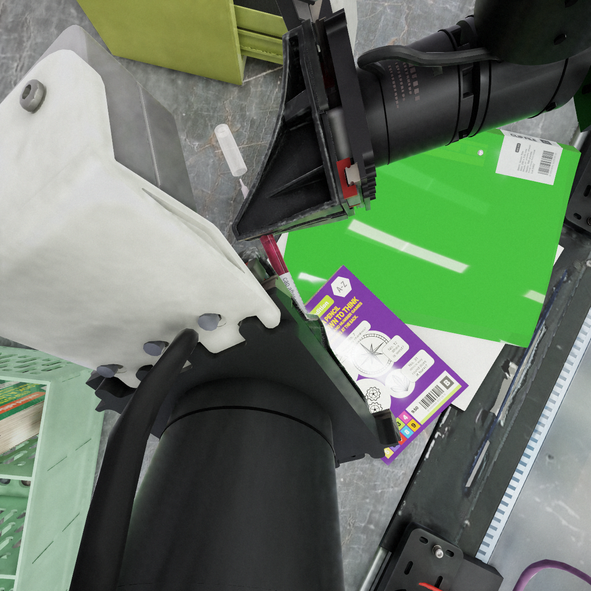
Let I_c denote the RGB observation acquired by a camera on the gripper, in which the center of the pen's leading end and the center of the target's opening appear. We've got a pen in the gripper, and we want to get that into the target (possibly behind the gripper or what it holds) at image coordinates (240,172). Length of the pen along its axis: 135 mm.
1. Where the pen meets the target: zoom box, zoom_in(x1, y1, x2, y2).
zoom_in(180, 130, 280, 230)
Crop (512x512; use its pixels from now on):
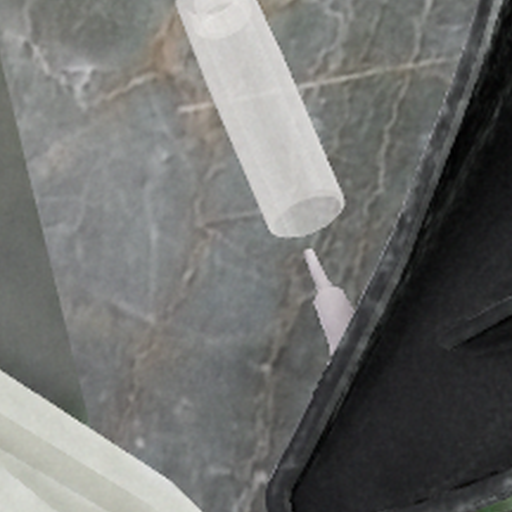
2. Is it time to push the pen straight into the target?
Yes. It's lined up and straight, so slide it straight in.
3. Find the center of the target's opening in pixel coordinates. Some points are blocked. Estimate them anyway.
[307, 216]
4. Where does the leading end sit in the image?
[308, 251]
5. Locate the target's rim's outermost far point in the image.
[314, 231]
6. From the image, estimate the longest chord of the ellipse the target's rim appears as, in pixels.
71
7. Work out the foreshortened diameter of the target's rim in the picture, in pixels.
34
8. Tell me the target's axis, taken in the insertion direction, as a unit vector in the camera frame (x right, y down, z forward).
[-0.40, -0.92, 0.00]
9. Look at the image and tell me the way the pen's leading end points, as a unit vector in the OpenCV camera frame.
[-0.41, -0.91, 0.02]
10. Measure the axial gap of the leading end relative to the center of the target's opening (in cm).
0.4
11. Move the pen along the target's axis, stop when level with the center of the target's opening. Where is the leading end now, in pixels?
[296, 224]
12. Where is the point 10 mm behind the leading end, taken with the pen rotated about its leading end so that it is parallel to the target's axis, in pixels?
[336, 316]
